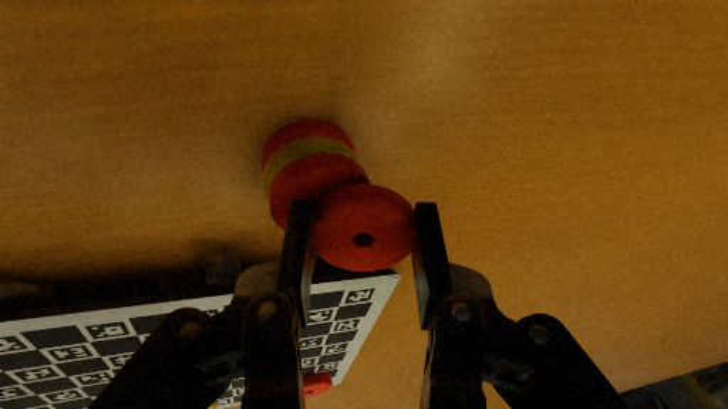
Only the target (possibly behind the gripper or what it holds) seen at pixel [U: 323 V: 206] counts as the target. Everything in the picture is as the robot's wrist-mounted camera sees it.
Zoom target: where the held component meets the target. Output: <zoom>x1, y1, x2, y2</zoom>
<zoom>210, 100, 470, 360</zoom>
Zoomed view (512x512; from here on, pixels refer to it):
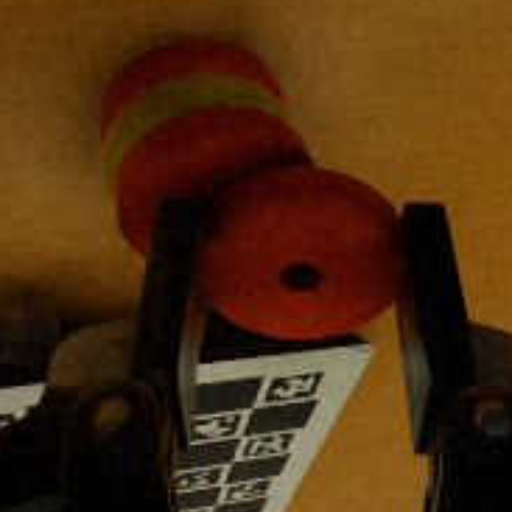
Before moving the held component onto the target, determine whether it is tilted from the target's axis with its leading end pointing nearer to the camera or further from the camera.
Further
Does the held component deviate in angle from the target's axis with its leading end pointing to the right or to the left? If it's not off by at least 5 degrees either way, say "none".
Right
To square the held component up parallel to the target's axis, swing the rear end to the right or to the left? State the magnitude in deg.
13.7 degrees right
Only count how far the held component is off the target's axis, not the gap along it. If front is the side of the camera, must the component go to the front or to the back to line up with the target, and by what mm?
To the front, 5.3 mm.
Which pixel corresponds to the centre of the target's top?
x=222, y=211
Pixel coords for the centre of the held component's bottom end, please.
x=301, y=240
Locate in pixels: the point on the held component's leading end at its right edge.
x=403, y=227
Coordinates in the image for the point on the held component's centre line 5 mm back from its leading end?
x=301, y=260
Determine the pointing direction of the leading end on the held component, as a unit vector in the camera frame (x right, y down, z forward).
[0.00, -0.69, 0.72]
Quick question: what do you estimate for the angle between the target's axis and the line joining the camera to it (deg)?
49.7
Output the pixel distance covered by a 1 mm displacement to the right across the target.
5.4
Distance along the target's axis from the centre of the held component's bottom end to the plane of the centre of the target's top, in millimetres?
7.5 mm
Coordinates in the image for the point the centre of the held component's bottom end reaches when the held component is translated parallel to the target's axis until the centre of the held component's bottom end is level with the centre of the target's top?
x=291, y=210
